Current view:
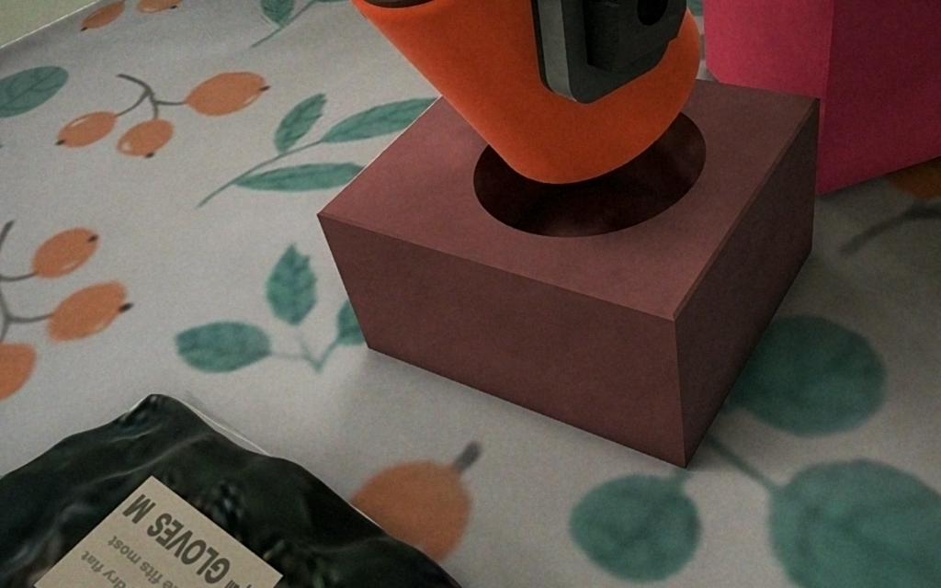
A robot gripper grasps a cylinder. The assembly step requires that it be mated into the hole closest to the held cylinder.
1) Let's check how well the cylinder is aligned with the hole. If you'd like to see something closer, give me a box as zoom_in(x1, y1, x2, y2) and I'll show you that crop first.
zoom_in(420, 0, 890, 470)
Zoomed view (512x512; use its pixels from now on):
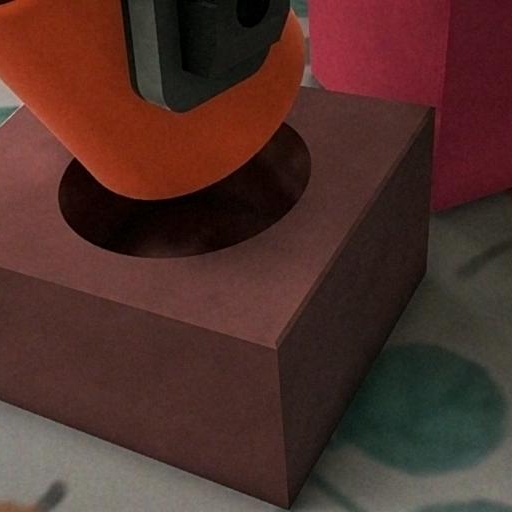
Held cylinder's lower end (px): [189, 94]
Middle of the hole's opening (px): [181, 174]
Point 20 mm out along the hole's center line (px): [168, 77]
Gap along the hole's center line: 10.2 mm
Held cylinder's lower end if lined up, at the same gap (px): [175, 126]
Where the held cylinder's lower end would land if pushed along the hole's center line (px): [195, 141]

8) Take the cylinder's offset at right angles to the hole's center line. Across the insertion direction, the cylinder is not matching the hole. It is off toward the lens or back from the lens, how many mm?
Back from the lens, 9.6 mm.

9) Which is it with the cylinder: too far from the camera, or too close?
Too far from the camera, 9.6 mm.

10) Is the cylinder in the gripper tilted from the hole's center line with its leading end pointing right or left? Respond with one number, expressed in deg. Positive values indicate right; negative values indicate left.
21

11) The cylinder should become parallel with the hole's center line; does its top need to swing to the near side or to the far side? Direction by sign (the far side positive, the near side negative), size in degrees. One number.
16
